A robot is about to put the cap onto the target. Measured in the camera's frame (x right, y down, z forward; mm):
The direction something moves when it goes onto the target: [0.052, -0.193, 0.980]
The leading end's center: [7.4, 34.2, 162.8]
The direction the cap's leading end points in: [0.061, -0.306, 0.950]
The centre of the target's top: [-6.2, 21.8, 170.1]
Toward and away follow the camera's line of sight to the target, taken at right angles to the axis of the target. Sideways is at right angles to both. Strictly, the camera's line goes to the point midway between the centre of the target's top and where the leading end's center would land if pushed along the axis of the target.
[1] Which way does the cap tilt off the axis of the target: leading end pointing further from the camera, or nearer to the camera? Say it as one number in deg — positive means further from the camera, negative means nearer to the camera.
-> -7

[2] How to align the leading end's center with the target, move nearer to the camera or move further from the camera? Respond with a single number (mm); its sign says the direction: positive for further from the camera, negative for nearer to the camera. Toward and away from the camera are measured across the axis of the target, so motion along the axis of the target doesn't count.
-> -9

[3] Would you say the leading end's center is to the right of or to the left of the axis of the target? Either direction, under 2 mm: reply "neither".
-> right
